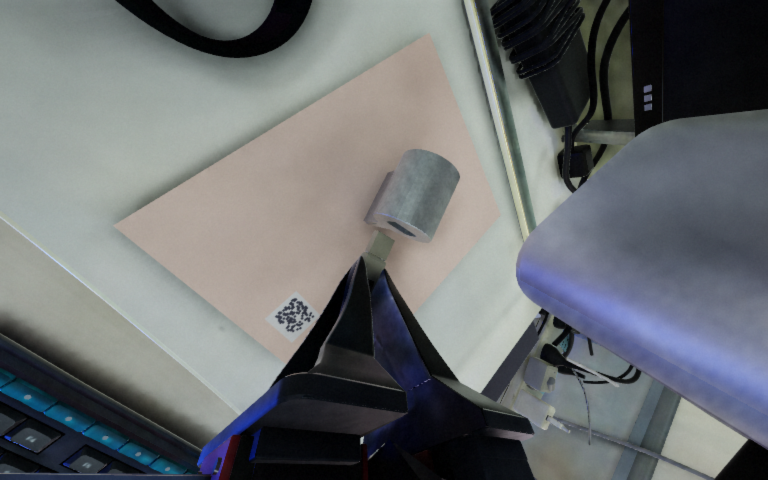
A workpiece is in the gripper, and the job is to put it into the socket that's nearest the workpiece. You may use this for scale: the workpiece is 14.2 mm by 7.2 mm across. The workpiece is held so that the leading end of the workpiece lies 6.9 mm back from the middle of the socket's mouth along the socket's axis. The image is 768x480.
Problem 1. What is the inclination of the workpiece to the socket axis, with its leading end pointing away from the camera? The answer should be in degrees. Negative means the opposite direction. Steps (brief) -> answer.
If it were straight, the workpiece would be seen about 81° from end-on
It's seen about 81° from end-on
Its tail end leans 81 - 81 = 0°
So: 0

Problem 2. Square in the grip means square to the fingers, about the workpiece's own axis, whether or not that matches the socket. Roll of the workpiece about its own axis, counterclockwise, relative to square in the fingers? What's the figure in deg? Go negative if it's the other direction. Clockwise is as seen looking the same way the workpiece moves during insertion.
-7

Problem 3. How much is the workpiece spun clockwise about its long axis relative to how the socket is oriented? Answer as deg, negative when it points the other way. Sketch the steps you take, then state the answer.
Across its leading end, its midline runs from [376, 230] to [392, 240]
Matched to the socket, that would run from [376, 230] to [393, 240]
So it's rolled about 2° clockwise
So: 2
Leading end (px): [384, 235]
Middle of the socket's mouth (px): [401, 229]
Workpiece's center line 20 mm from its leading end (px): [368, 270]
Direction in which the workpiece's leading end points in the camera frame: [0.41, -0.90, 0.14]
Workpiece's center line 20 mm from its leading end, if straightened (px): [368, 269]
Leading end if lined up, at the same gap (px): [395, 240]
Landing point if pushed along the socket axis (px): [390, 223]
